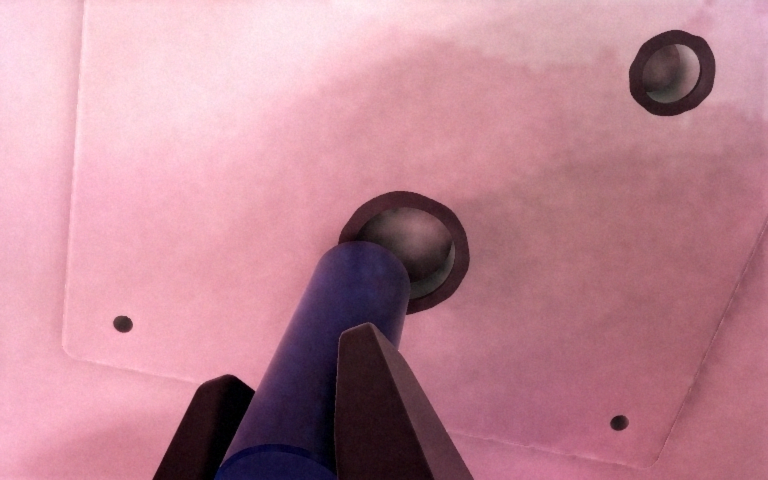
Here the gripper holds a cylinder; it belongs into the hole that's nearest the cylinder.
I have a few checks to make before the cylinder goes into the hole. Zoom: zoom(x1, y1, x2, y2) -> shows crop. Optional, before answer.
zoom(170, 60, 590, 480)
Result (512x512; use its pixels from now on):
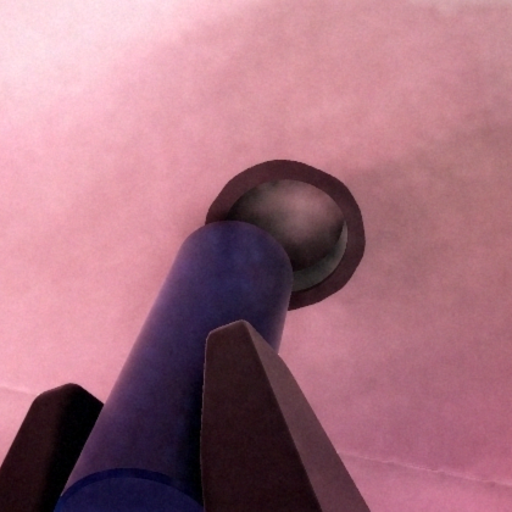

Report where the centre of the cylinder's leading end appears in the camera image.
(234, 273)

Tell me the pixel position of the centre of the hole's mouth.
(284, 239)

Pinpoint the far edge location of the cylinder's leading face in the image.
(233, 324)

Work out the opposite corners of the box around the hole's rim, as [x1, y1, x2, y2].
[222, 179, 348, 294]

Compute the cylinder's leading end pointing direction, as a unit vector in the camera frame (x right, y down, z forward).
[0.14, -0.41, 0.90]

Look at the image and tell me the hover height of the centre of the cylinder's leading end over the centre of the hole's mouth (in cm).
0.3

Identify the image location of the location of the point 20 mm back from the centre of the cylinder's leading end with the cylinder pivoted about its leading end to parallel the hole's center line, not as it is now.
(227, 350)

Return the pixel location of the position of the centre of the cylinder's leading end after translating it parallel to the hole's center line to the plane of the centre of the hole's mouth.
(234, 263)

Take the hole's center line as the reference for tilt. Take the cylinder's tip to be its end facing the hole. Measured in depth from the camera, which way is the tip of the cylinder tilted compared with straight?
Toward the camera

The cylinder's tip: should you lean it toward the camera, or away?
away

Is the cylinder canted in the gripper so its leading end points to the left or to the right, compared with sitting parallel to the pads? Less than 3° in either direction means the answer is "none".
none

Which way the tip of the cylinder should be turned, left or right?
It should be turned to the left.

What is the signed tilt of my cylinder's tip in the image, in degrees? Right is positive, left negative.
7°

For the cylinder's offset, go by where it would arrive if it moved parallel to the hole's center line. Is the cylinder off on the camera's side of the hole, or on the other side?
the other side

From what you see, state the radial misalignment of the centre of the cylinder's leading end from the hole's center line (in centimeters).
0.8
